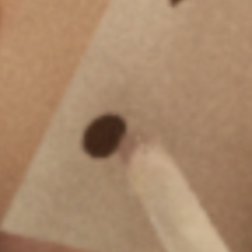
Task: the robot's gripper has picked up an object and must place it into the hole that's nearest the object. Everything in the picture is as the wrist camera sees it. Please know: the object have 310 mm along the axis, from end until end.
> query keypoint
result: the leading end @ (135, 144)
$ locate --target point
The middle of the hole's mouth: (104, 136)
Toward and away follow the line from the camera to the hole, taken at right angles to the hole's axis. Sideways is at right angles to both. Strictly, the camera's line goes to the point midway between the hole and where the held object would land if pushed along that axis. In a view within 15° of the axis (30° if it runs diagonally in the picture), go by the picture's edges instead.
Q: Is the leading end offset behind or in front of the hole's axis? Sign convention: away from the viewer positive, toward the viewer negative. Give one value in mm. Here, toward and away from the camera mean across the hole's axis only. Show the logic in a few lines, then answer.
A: Leading end at (135, 144), hole at (104, 136)
Gap along the axis ≈ 19.7 mm
Pushed straight in, it lands at (106, 108)
Its miss has a component of 20.4 px toward the viewer
Scale that way ≈ 2.94 px/mm
Offset = 20.4 / 2.94 = 6.9 mm
Answer: -6.9

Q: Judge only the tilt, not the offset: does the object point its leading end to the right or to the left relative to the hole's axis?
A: right

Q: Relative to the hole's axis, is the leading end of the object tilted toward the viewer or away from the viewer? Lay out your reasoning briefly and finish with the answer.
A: If it were straight, the object would be seen about 39° from end-on
It's seen about 30° from end-on
Its back end leans 39 - 30 = 9° toward the viewer, so its leading end points away from the viewer
Answer: away

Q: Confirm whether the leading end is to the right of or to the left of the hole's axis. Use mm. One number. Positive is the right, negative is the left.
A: 4.9

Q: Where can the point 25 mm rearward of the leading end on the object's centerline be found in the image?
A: (161, 190)

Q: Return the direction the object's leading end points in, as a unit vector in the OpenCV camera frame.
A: [-0.19, -0.45, 0.87]

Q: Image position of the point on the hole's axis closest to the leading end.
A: (134, 172)
